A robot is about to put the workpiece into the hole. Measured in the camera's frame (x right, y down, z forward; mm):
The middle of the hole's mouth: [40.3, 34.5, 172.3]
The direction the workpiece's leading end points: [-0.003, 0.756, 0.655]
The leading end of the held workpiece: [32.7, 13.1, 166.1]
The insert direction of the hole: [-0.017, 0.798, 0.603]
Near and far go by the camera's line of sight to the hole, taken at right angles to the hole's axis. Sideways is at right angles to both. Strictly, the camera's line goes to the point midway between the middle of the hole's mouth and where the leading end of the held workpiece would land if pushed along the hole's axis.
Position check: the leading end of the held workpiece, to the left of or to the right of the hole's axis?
left
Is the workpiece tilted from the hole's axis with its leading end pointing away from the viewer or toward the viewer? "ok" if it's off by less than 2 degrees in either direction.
away
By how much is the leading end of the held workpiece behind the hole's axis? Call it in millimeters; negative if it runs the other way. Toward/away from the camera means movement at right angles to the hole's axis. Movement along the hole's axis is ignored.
5.2
